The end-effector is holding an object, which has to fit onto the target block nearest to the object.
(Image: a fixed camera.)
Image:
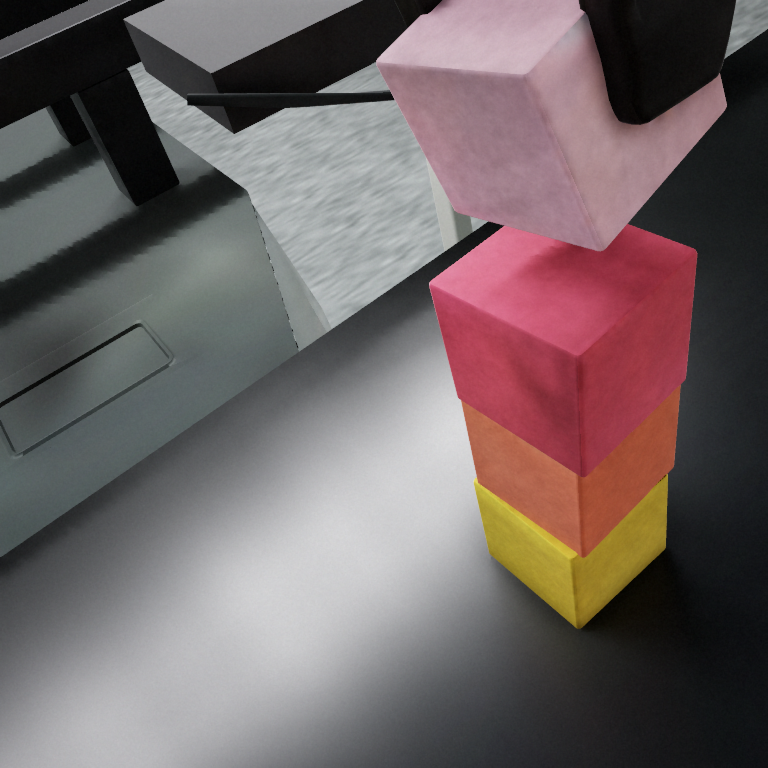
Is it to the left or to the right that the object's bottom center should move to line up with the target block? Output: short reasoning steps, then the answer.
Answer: Bottom at (583, 164), target block at (558, 265)
Gap along the axis ≈ 18.3 mm
Pushed straight on, it lands at (587, 247)
Its miss has a component of 29.2 px to the right
Scale that way ≈ 5.4 px/mm
Offset = 29.2 / 5.4 = 5.4 mm
Answer: left

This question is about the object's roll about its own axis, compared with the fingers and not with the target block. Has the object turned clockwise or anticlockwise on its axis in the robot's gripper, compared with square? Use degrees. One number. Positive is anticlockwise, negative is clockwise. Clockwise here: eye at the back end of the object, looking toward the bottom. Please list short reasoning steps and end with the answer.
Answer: Across its bottom, its midline runs from (521, 233) to (642, 98)
Square in the fingers, that would run from (522, 233) to (640, 98)
So it's rolled about 1° clockwise
Answer: -1

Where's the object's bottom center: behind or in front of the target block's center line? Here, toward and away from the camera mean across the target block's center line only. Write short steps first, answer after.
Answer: Bottom at (583, 164), target block at (558, 265)
Gap along the axis ≈ 18.3 mm
Pushed straight on, it lands at (587, 247)
Its miss has a component of 15.1 px away from the viewer
Scale that way ≈ 3.24 px/mm
Offset = 15.1 / 3.24 = 4.7 mm
Answer: behind

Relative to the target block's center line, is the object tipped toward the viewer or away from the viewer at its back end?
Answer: toward

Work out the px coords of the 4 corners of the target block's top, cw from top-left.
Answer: (425, 281), (546, 190), (702, 248), (574, 360)

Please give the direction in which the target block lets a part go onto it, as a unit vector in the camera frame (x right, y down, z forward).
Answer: [0.21, 0.69, 0.69]

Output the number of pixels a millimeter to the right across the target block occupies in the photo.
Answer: 5.4

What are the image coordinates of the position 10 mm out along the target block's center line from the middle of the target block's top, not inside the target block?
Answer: (555, 222)

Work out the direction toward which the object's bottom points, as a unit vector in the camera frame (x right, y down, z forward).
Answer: [0.47, 0.59, 0.66]

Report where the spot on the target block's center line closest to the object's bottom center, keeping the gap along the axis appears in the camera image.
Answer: (552, 182)
